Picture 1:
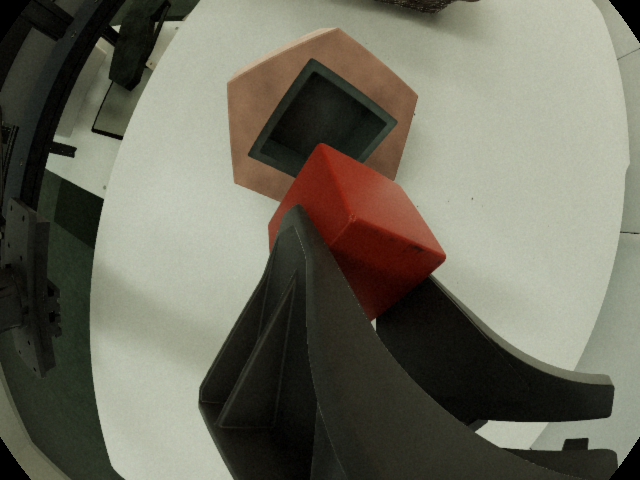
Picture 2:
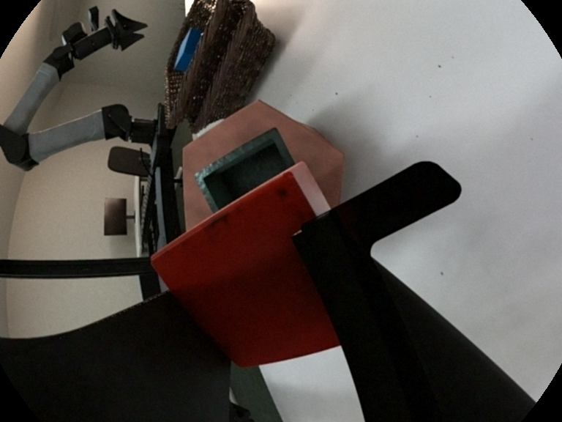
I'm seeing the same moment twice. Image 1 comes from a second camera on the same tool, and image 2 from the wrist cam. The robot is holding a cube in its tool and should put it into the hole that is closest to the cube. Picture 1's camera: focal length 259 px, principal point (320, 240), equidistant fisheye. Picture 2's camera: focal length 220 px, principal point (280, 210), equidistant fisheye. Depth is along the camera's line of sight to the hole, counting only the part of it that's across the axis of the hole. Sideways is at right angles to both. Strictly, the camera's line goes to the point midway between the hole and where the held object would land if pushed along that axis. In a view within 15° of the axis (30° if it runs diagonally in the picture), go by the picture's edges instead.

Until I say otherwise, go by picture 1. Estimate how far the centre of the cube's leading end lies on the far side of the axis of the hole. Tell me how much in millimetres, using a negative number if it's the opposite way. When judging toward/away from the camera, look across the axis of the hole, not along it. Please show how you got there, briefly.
Picture 1: leading end at (334, 203), hole at (324, 135)
Picture 2: leading end at (283, 235), hole at (254, 196)
Let g be the gap along the axis, d the offset away from picture 1's camera, and s the offset to the right in picture 1
s ≈ -9.5 mm
In picture 1 it looks 32.0 mm out along the axis: 0.43 g + 0.9 d + 0.07 s = 32.0
In picture 2 it looks 0.1 mm out along the axis: 0.33 g - 0.69 d - 0.64 s = 0.1
Solving: g = 28.9 mm, d = 22.5 mm
So: 22.5
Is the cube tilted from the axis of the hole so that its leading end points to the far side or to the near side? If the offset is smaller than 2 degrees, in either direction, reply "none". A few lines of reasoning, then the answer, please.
Leading end at (334, 203)
50 mm back along its center line: (363, 287)
If it were straight, that would be at (364, 287)
The difference has a component of 0.4 px to the near side
At about 1.37 px/mm, that's 0.4 / 1.37 = 0.3 mm
Its back end leans asin(0.3 / 50) = 0° that way
So: none
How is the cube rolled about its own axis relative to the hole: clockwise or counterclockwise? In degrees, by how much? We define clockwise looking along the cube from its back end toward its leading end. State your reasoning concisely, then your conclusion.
Across its leading end, its midline runs from (309, 237) to (364, 164)
Matched to the hole, that would run from (306, 236) to (367, 165)
So it's rolled about 4° counterclockwise
So: 4 degrees counterclockwise
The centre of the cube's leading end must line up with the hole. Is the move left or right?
Right
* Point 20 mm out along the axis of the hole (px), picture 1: (333, 151)
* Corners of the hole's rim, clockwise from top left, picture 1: (313, 70), (387, 123), (333, 188), (258, 151)
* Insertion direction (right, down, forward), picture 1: [-0.18, -0.71, 0.68]
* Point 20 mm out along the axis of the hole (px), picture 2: (244, 204)
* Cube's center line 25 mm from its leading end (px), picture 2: (273, 261)
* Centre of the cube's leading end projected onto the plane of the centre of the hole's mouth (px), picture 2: (290, 217)
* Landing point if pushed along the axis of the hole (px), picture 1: (323, 173)
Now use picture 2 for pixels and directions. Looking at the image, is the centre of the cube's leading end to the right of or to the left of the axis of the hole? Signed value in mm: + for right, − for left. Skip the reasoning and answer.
21.4
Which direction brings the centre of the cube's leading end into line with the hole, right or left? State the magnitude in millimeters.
21.4 mm left
